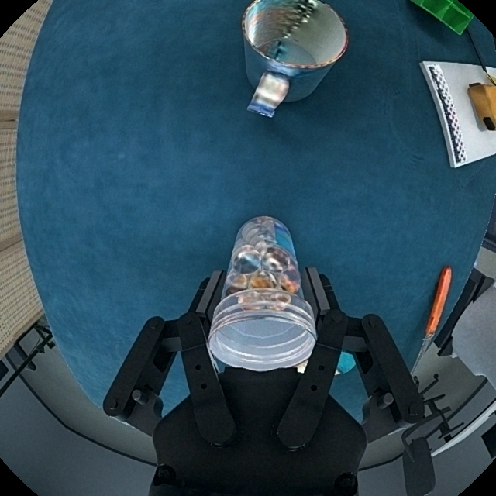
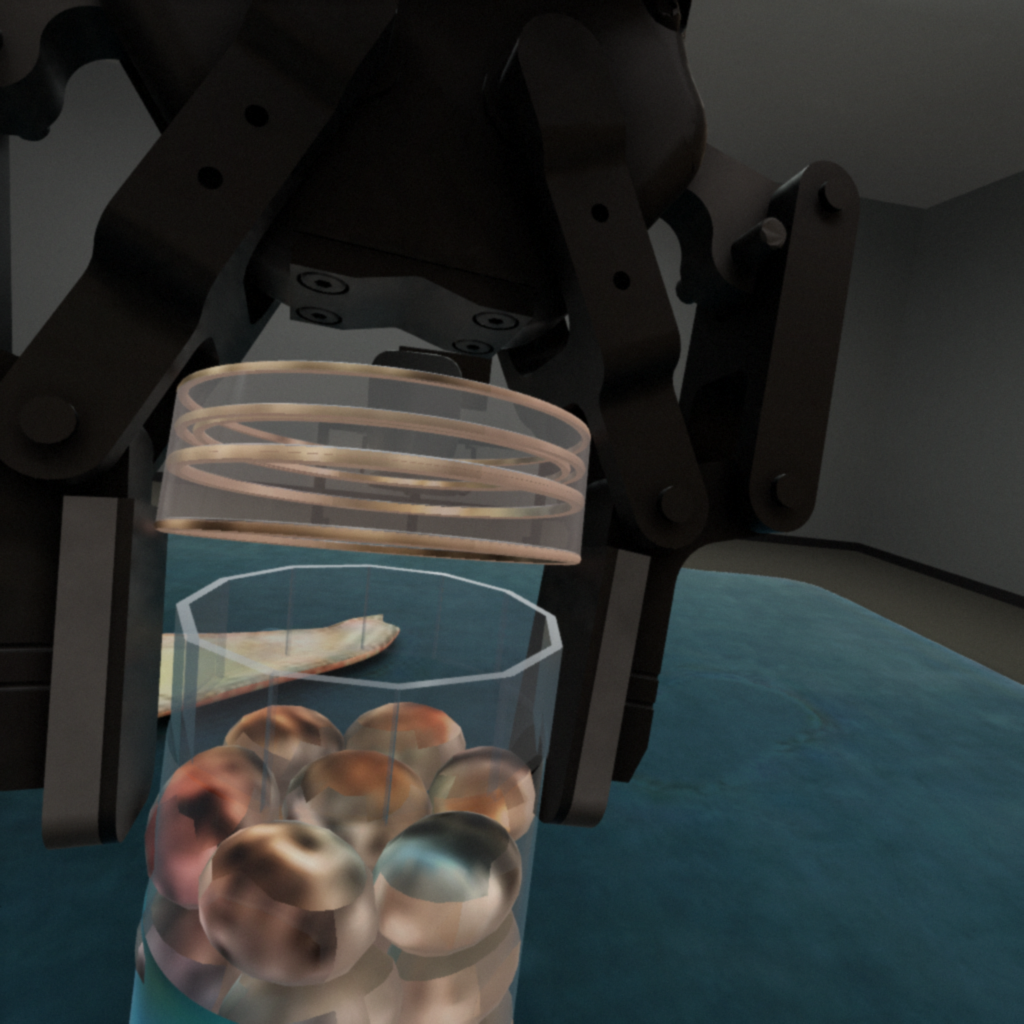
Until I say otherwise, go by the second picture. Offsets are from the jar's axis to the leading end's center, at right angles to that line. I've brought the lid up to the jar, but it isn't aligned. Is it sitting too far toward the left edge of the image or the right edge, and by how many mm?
The left edge, 1 mm
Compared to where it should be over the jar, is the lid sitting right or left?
left
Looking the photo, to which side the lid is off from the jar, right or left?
Left
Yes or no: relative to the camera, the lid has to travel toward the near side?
Yes
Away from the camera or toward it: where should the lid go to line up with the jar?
Toward it
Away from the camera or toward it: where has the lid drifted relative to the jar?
Away from it
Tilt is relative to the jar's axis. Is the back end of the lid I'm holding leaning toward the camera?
No.
